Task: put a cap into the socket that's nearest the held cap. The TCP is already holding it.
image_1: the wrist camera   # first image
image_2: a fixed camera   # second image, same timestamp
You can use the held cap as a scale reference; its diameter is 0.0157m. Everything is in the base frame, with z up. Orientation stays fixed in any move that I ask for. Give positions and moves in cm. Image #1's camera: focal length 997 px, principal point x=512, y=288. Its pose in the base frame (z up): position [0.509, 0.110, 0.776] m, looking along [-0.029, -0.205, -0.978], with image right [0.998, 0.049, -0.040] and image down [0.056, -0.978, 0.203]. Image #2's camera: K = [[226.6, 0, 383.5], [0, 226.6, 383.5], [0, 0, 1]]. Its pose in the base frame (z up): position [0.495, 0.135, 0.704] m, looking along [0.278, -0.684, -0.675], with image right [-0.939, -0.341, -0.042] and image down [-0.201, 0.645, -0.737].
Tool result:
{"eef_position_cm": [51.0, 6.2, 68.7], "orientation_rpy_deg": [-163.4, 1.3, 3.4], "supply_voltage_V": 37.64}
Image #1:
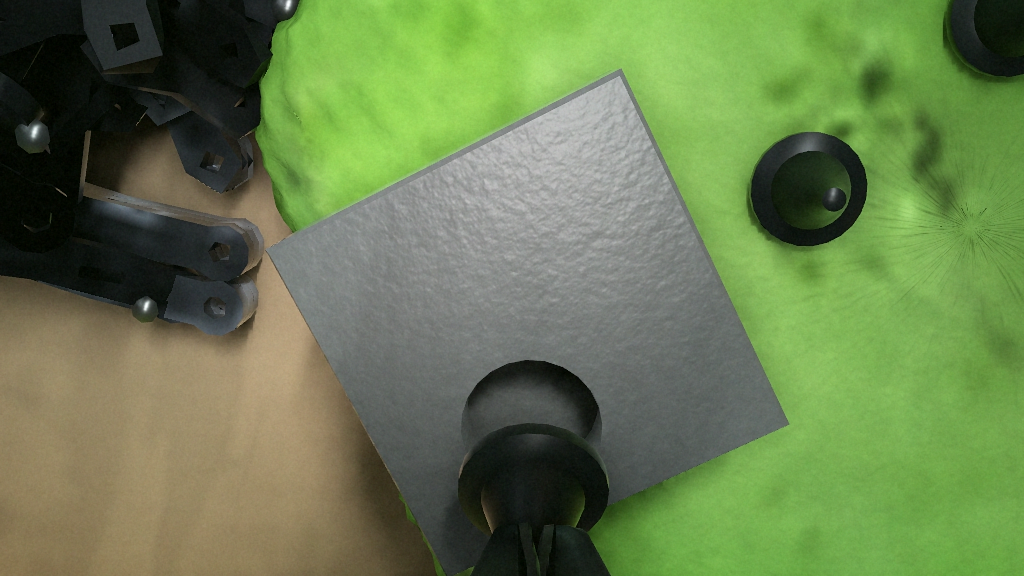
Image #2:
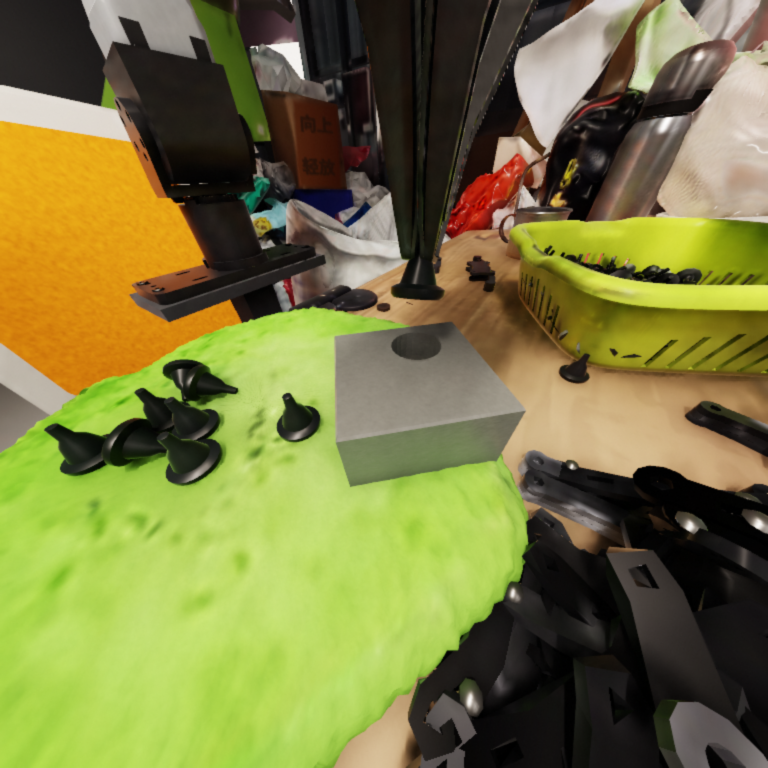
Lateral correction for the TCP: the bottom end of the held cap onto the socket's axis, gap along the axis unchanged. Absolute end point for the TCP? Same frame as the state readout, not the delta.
[50.9, 6.1, 68.7]
